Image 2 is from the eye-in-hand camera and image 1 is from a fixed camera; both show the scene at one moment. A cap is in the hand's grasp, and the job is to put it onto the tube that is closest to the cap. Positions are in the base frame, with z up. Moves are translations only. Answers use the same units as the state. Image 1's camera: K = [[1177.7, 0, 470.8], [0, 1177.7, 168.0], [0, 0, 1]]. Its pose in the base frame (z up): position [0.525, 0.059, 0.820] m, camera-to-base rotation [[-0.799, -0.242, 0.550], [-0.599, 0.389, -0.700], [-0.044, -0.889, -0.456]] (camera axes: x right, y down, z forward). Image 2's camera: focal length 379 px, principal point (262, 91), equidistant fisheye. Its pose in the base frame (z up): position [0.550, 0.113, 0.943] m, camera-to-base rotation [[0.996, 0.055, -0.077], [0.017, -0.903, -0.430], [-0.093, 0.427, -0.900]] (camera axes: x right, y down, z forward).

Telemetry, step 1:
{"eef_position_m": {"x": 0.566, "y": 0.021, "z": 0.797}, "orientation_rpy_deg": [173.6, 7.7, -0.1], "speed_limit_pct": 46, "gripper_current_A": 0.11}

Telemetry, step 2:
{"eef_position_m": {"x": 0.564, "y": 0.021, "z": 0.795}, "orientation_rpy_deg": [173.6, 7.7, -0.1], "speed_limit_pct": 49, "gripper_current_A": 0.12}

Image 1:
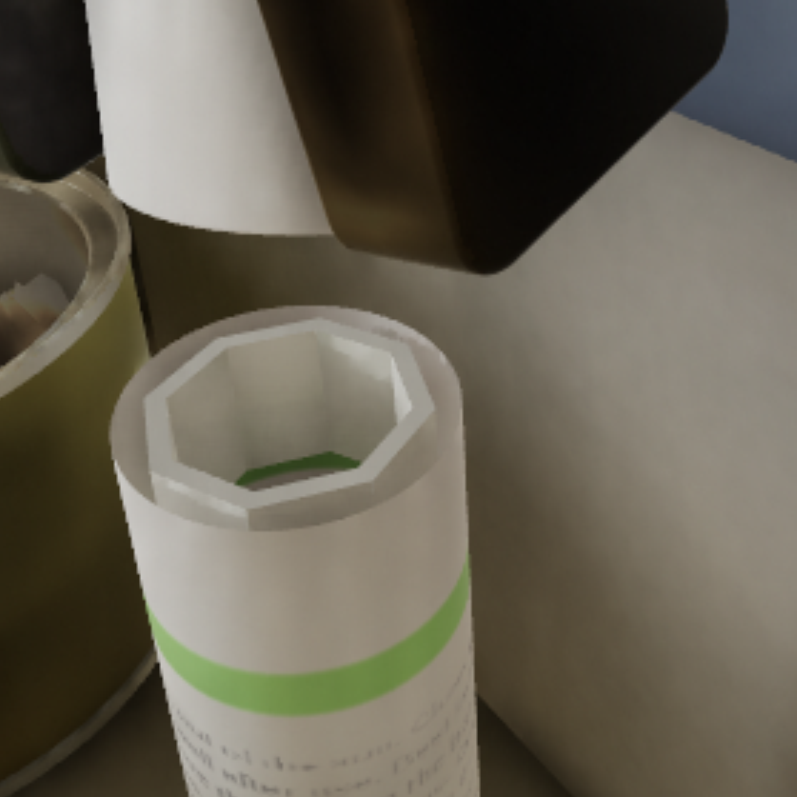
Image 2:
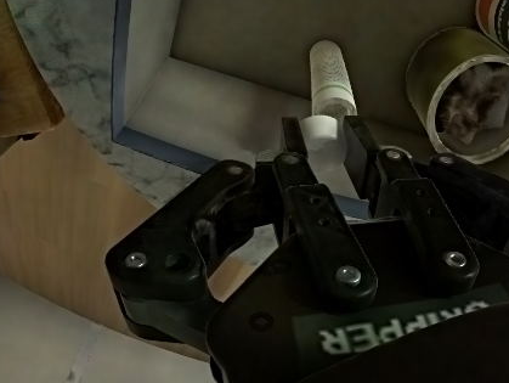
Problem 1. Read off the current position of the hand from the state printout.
{"x": 0.564, "y": 0.021, "z": 0.795}

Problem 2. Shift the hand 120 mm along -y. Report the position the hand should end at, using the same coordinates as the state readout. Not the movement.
{"x": 0.564, "y": -0.099, "z": 0.795}
